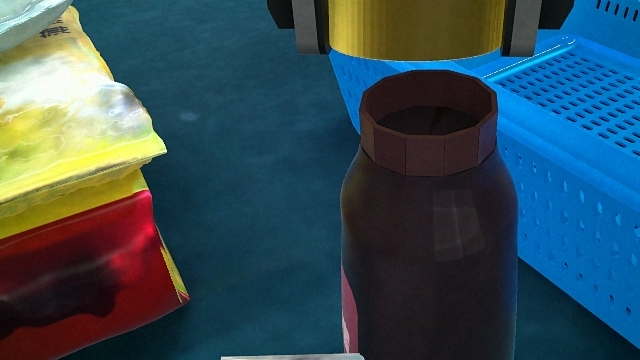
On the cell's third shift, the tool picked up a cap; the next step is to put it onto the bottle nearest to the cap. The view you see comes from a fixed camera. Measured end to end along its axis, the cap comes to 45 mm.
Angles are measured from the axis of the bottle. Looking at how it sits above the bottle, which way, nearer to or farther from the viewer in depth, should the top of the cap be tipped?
Toward the viewer

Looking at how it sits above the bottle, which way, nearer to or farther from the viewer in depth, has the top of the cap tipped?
Away from the viewer

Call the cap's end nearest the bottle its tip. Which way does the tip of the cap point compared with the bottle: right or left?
Left

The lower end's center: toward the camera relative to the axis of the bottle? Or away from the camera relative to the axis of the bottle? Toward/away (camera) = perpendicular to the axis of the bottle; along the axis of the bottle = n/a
Away

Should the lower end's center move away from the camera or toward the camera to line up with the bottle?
Toward

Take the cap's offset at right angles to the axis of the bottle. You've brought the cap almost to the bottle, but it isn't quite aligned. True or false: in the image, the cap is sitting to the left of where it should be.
True

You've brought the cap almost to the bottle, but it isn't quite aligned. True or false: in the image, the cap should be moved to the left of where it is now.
False
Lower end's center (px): (414, 42)
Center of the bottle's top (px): (428, 101)
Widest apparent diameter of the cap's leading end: 172 px
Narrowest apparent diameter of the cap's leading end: 35 px
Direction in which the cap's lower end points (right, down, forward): [0.03, 0.92, 0.40]
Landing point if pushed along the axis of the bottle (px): (414, 97)
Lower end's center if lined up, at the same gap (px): (428, 46)
